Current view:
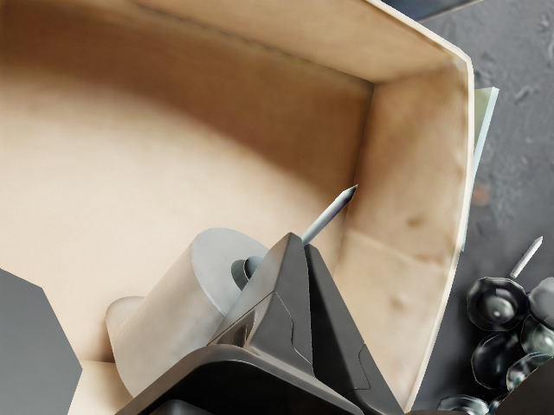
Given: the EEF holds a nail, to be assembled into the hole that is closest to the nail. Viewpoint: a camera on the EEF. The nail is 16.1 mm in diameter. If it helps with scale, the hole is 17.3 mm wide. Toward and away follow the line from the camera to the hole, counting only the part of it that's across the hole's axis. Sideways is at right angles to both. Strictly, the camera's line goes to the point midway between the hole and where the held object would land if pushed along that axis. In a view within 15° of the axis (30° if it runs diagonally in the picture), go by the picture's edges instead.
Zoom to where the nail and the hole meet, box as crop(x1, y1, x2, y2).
crop(180, 160, 400, 380)
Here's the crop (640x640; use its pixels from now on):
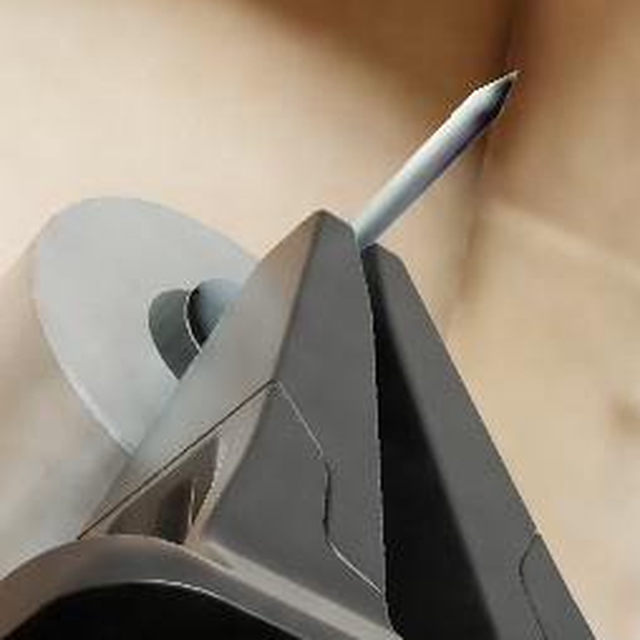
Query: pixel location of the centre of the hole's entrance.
[217, 354]
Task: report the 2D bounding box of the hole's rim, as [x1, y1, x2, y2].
[148, 289, 285, 421]
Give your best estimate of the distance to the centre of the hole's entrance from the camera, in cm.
17.0 cm
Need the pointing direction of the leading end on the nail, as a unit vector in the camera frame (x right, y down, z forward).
[-0.61, 0.68, 0.40]
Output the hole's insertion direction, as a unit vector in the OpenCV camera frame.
[-0.61, 0.68, 0.41]
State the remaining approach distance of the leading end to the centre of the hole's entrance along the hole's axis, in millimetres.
2.7 mm
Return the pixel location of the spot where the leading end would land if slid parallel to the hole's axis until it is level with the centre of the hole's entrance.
[229, 366]
